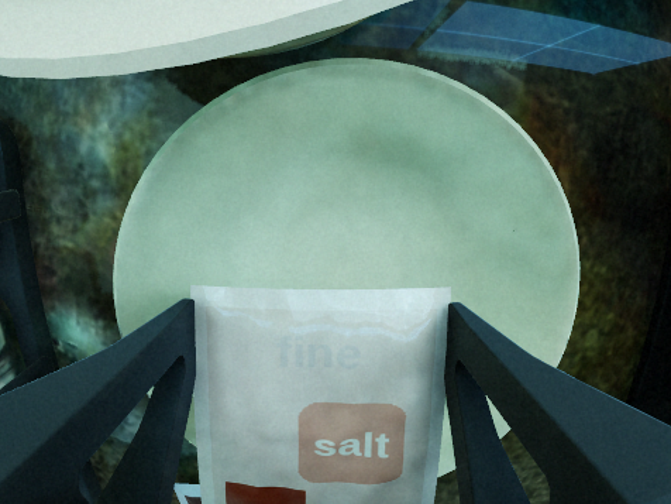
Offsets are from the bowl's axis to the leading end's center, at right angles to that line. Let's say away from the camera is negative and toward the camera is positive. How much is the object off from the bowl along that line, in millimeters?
-14.2 mm
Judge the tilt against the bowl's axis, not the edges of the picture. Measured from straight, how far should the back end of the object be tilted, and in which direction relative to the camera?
11.3°, away from the camera
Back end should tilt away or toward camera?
away
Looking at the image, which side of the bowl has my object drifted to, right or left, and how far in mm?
Left, 10.2 mm
